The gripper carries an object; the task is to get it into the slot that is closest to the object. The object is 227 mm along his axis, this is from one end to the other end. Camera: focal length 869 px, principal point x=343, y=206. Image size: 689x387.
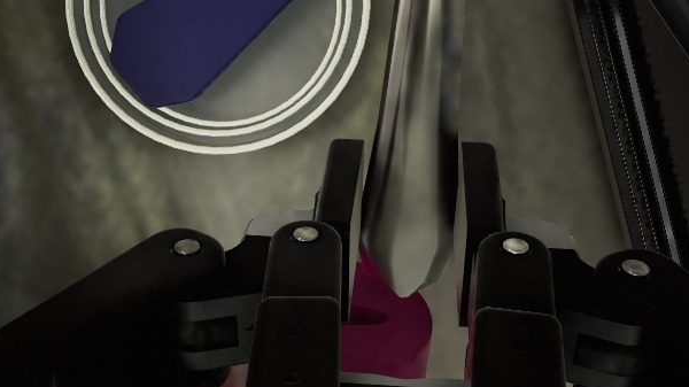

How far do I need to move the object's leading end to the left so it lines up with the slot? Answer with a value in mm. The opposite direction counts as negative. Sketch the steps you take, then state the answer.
Leading end at x=401, y=288, slot at x=341, y=314
Gap along the axis ≈ 14.8 mm
Pushed straight in, it lands at x=396, y=336
Its miss has a component of 56.2 px to the right
Scale that way ≈ 4.08 px/mm
Offset = 56.2 / 4.08 = 13.8 mm
Answer: +13.8
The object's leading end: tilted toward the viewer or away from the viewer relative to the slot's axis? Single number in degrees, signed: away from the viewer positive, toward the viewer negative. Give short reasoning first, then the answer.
If it were straight, the object would be seen about 51° from end-on
It's seen about 46° from end-on
Its rear end leans 51 - 46 = 5° toward the viewer, so its leading end points away from the viewer
Answer: +5
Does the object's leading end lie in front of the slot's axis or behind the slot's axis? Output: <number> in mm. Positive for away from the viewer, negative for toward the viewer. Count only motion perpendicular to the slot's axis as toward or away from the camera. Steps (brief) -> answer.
Leading end at x=401, y=288, slot at x=341, y=314
Gap along the axis ≈ 14.8 mm
Pushed straight in, it lands at x=396, y=336
Its miss has a component of 16.8 px toward the viewer
Scale that way ≈ 2.71 px/mm
Offset = 16.8 / 2.71 = 6.2 mm
Answer: -6.2
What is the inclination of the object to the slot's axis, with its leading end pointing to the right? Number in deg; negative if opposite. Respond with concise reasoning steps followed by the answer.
Leading end at x=401, y=288
50 mm back along its center line: x=420, y=106
If it were straight, that would be at x=422, y=94
The difference has a component of 2.0 px to the left
At about 5.05 px/mm, that's 2.0 / 5.05 = 0.4 mm
Its rear end leans asin(0.4 / 50) = 0° that way
Answer: 0
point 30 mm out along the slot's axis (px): x=347, y=214
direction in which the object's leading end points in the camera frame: [-0.03, 0.77, 0.63]
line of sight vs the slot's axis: 49°
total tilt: 6°
